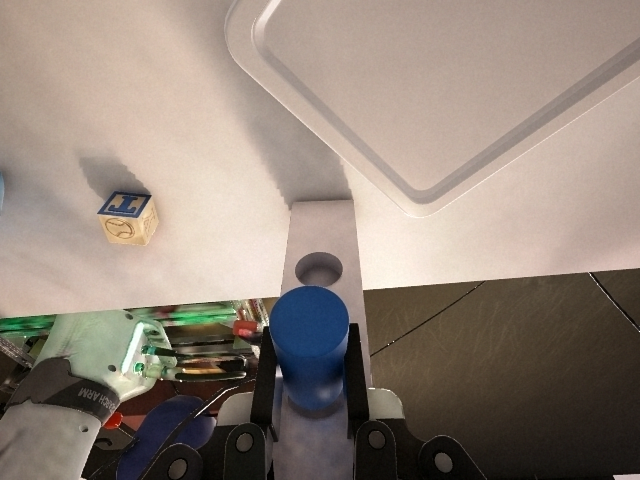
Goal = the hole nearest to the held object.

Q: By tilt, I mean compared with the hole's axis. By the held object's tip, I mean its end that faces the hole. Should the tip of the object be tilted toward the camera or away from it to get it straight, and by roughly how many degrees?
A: Toward the camera, 3°

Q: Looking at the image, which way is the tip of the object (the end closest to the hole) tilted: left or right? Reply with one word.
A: left

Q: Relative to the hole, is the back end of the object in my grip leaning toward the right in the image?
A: Yes

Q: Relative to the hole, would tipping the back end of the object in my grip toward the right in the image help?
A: No
